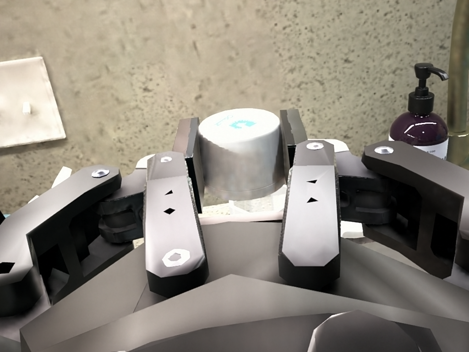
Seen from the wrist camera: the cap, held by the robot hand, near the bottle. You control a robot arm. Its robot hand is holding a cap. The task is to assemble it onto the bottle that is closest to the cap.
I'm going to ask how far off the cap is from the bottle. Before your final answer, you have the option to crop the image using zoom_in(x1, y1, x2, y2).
zoom_in(140, 80, 330, 270)
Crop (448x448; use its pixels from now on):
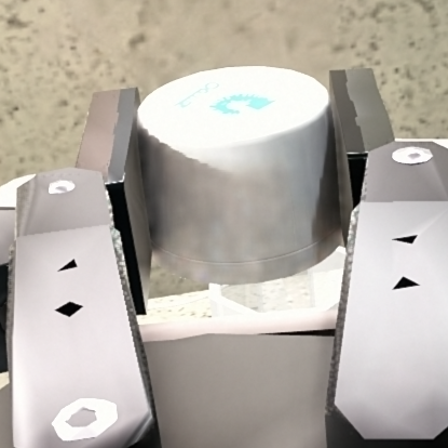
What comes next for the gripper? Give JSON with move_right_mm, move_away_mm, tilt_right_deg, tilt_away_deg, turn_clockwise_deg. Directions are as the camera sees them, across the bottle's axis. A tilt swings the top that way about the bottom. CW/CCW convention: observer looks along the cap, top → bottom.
{"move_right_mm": 5.7, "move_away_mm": 2.0, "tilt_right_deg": 0, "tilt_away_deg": 1, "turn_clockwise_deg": 0}
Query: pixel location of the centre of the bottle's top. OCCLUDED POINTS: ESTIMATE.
(284, 274)
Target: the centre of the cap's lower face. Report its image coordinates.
(245, 233)
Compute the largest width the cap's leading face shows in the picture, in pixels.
201
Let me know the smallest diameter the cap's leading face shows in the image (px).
98
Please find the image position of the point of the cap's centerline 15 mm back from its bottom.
(237, 149)
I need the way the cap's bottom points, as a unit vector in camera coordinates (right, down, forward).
[0.10, 0.87, 0.48]
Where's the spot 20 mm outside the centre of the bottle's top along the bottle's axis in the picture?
(275, 167)
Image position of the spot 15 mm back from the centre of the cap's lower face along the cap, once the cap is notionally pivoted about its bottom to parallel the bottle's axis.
(236, 148)
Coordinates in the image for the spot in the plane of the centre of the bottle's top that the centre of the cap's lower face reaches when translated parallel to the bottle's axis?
(251, 284)
